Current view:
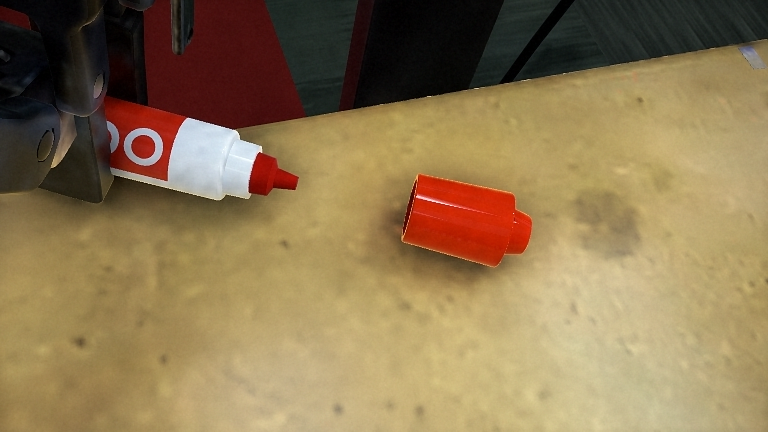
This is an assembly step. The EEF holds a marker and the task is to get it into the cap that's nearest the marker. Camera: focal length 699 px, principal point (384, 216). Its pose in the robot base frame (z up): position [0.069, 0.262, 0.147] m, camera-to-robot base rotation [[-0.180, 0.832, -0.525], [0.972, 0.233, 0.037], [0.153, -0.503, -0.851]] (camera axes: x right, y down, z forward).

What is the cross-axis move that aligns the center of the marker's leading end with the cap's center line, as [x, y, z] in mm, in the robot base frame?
[-1.7, 0.0, -1.3]
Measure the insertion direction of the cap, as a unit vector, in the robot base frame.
[0.00, 1.00, 0.00]
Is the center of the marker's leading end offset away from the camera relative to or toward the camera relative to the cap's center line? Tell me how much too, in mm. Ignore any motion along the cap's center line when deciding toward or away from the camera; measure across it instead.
Unclear from this view: somewhere between 11.0 mm toward and 3.0 mm away. I'd look again from closer, or from another side.
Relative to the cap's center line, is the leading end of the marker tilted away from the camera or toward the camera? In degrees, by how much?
0°
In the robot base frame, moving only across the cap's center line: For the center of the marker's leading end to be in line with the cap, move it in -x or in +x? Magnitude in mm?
1.7 mm -x
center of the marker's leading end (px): (296, 183)
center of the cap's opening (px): (409, 207)
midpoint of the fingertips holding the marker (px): (80, 143)
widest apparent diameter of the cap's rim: 58 px
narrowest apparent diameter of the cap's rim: 4 px
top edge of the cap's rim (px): (416, 179)
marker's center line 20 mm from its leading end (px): (211, 161)
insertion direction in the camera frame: [0.97, 0.23, 0.04]
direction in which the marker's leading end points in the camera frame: [0.97, 0.25, 0.04]
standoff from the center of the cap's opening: 26.7 mm
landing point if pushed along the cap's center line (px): (409, 210)
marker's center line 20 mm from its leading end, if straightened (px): (211, 162)
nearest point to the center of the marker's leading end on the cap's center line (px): (298, 180)
